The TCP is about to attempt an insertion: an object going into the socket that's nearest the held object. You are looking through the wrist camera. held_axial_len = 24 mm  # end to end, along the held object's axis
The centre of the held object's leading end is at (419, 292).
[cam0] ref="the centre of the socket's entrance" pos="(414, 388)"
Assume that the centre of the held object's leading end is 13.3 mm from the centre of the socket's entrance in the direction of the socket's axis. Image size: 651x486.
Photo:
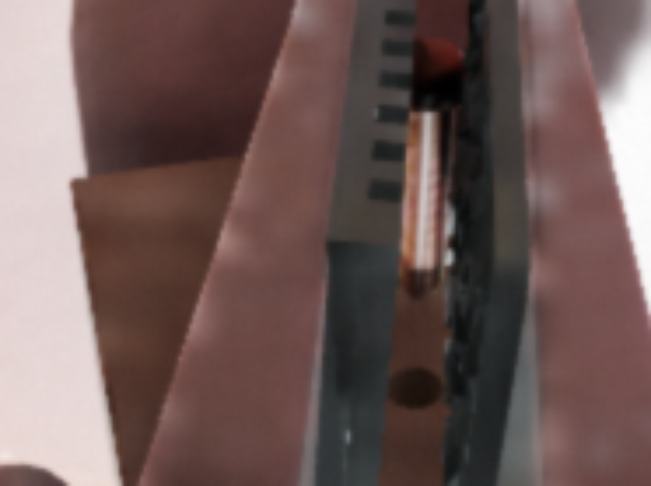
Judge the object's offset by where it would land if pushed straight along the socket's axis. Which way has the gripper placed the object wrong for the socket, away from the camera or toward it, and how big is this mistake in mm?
Toward the camera, 1.9 mm.
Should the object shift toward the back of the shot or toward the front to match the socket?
Toward the back
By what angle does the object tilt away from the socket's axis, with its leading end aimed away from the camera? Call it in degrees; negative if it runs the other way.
1.0
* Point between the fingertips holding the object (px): (428, 77)
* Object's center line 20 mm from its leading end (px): (426, 100)
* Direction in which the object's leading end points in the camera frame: [-0.02, 0.76, 0.65]
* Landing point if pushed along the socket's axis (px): (414, 402)
